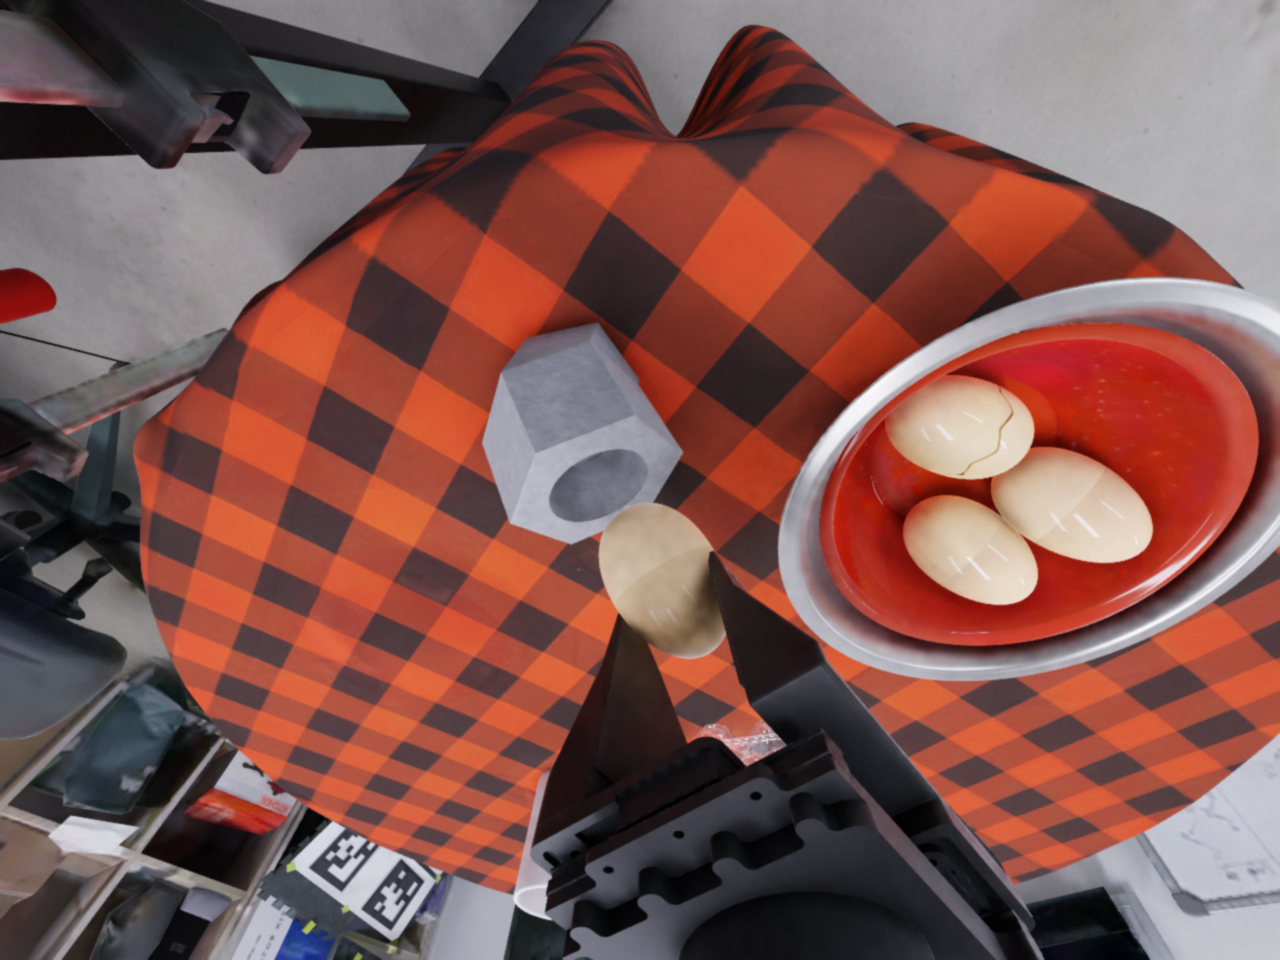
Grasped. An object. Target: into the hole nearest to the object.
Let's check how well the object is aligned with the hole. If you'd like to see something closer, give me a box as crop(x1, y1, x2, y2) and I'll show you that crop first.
crop(500, 410, 800, 710)
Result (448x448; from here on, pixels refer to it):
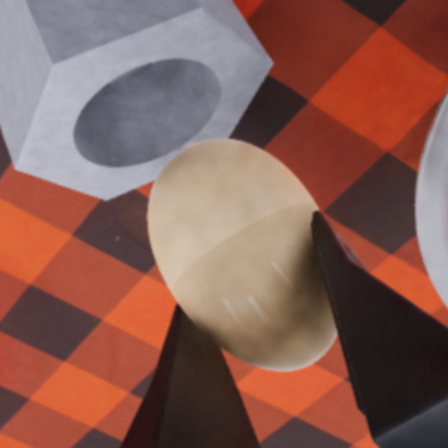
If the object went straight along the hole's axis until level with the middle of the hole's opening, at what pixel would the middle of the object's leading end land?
[162, 110]
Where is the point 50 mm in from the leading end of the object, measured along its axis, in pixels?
[281, 308]
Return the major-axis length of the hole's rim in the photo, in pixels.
159 px
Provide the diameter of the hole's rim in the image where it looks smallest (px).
91 px
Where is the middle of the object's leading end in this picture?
[184, 152]
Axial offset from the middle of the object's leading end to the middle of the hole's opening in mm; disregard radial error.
16.2 mm
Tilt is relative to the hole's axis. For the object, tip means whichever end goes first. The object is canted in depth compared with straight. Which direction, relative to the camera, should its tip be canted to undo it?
Away from the camera
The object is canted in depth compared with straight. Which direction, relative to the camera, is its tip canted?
Toward the camera
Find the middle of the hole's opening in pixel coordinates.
[149, 116]
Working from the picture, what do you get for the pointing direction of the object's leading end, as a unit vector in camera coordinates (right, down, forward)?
[-0.51, -0.79, 0.34]
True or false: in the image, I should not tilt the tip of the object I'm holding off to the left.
True
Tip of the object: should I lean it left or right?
Right.
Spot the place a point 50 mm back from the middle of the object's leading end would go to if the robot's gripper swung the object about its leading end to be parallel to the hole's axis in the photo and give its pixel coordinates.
[264, 307]
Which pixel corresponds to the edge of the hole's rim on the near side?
[126, 72]
